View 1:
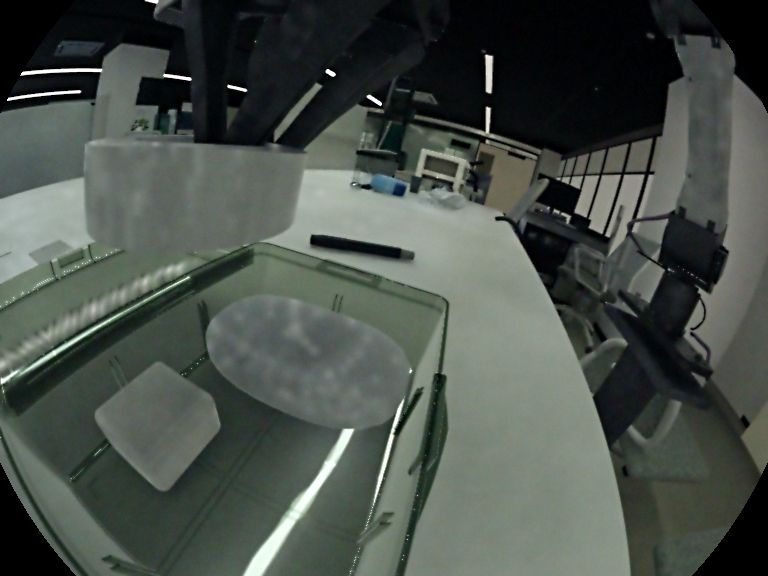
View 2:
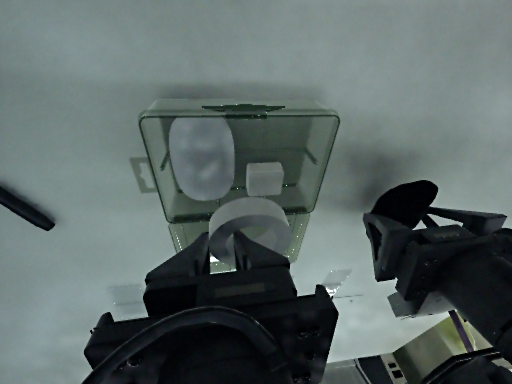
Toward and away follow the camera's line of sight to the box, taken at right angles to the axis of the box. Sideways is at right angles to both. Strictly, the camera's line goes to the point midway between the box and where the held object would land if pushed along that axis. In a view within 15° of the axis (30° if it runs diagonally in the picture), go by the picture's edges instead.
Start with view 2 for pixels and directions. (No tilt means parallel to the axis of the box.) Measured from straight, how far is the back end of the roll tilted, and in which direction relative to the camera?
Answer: 2.9°, toward the camera
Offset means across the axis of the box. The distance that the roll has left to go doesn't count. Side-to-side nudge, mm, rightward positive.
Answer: 5 mm
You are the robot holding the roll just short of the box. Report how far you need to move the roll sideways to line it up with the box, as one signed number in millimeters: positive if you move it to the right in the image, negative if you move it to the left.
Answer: +5 mm
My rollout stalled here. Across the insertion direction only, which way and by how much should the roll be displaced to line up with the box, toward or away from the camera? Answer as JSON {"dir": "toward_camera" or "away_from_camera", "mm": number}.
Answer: {"dir": "toward_camera", "mm": 26}
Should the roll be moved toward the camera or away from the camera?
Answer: toward the camera
